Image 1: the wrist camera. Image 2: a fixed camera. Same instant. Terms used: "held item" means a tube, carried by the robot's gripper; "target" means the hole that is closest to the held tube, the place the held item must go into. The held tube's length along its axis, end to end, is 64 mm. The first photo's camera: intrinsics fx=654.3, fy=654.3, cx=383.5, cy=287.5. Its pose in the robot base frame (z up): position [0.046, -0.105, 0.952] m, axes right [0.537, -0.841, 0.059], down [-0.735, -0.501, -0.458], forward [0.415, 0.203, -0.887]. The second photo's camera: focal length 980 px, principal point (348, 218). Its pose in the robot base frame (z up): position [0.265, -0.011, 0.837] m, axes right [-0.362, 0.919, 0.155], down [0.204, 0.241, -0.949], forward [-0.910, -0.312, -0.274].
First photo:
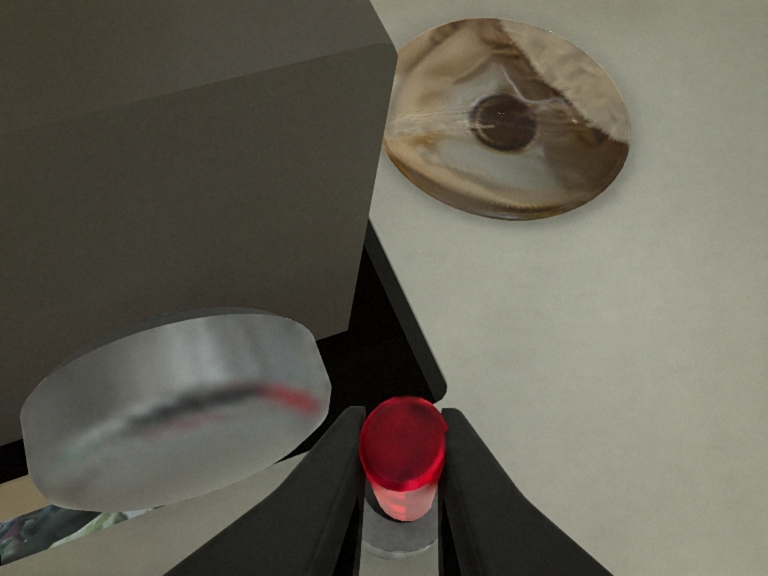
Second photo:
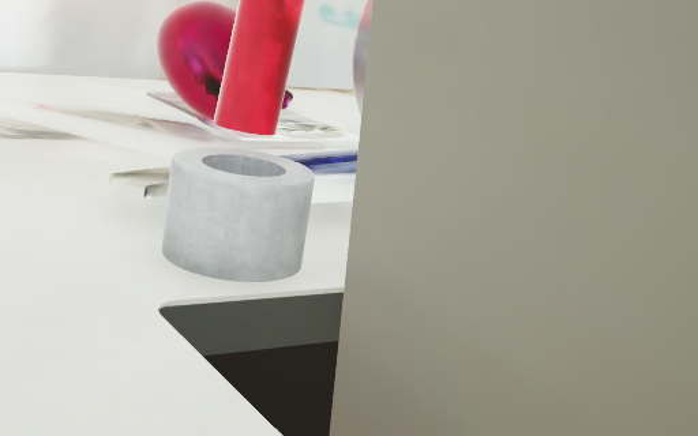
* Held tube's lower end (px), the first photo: (405, 493)
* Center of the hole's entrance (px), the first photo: (399, 485)
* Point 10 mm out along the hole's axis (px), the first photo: (402, 477)
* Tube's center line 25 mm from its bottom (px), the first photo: (399, 477)
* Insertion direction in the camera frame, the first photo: [-0.06, 0.46, 0.89]
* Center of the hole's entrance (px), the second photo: (244, 165)
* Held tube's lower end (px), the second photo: (243, 130)
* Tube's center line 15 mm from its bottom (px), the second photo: (261, 62)
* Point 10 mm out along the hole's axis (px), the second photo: (250, 119)
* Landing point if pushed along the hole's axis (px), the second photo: (239, 161)
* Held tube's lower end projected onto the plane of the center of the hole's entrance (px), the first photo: (402, 498)
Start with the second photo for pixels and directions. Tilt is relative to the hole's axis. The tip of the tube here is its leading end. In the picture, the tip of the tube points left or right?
left
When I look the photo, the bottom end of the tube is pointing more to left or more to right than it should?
left
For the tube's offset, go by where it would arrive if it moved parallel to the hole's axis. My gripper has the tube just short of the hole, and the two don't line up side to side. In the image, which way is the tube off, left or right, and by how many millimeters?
Left, 1.0 mm
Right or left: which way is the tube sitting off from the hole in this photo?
left
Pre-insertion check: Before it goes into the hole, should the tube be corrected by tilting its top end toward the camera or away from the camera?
Its top end should be tilted 4° toward the camera.
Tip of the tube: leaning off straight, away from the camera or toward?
Toward
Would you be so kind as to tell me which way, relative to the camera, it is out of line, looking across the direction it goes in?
Away from the camera
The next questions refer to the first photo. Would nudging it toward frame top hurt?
No
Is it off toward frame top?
No
